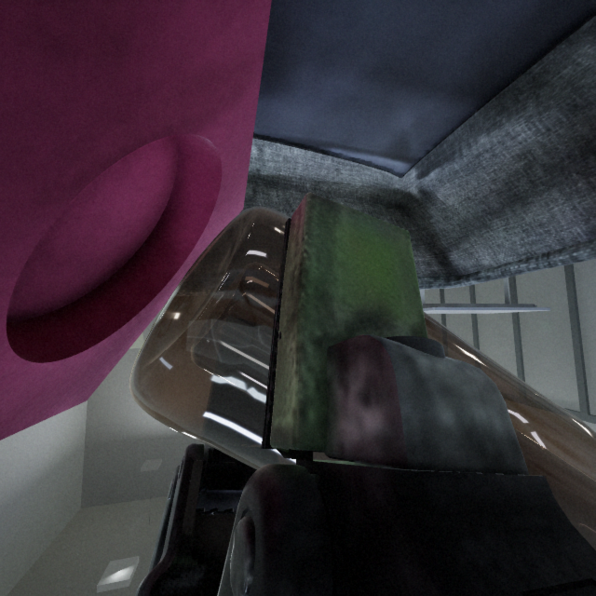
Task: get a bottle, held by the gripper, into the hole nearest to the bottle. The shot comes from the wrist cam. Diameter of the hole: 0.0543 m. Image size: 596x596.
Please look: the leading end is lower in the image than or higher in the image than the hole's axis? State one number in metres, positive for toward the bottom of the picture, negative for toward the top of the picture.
0.0005
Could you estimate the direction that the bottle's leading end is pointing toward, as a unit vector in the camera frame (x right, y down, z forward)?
[-0.83, -0.54, -0.16]
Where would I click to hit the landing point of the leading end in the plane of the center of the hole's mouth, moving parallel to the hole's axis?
[149, 258]
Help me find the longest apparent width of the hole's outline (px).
287 px
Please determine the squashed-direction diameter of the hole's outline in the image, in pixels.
126 px
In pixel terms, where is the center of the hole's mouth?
[146, 254]
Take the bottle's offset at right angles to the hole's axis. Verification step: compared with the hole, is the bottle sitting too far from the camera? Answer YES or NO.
YES
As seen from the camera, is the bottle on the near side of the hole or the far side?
far
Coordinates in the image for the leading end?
[197, 291]
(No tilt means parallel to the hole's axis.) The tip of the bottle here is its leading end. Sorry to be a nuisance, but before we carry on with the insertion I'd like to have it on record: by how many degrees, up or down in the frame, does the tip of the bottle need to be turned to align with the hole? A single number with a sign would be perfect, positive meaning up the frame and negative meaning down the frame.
+3°
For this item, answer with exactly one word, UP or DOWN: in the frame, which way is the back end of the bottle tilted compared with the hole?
UP
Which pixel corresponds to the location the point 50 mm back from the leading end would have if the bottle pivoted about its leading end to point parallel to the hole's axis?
[362, 403]
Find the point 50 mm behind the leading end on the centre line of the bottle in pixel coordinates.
[366, 394]
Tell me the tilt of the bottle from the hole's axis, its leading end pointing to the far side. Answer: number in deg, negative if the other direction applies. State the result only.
-1
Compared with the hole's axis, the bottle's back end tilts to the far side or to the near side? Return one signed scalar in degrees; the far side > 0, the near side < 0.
1
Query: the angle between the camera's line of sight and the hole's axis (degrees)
69 deg
